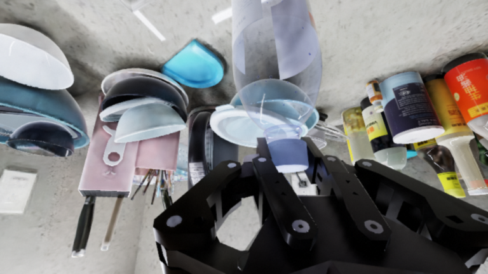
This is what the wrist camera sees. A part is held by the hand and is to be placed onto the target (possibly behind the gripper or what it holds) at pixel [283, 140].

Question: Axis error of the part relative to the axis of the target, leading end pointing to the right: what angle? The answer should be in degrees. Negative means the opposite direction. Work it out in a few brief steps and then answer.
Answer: Leading end at (286, 145)
10 mm back along its center line: (287, 157)
If it were straight, that would be at (287, 157)
The difference has a component of 0.2 px to the left
At about 1.37 px/mm, that's 0.2 / 1.37 = 0.1 mm
Its back end leans asin(0.1 / 10) = 1° that way, so its leading end points to the right
Final answer: +1
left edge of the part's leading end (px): (266, 146)
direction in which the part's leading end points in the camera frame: [-0.01, -0.93, 0.35]
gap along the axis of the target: 5.1 mm
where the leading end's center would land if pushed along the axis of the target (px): (285, 139)
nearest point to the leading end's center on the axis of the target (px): (283, 146)
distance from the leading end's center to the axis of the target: 2.7 mm
